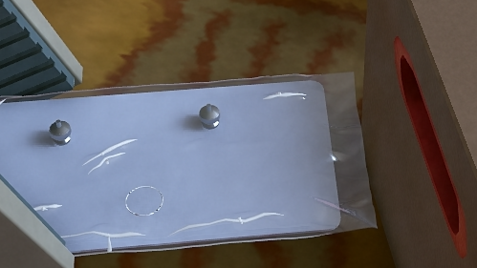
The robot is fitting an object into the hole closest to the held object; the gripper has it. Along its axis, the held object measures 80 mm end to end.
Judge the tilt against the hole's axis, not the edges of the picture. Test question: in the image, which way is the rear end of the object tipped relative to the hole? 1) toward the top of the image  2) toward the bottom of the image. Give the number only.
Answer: 1

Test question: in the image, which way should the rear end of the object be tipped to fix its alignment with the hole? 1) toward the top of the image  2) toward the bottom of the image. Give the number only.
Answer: 2

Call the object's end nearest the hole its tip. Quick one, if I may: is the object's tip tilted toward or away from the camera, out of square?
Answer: Toward

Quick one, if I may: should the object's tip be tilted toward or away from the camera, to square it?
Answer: Away

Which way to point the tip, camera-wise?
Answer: Away from the camera.

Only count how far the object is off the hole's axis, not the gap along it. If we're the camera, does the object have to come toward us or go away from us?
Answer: toward us

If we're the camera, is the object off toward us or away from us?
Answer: away from us
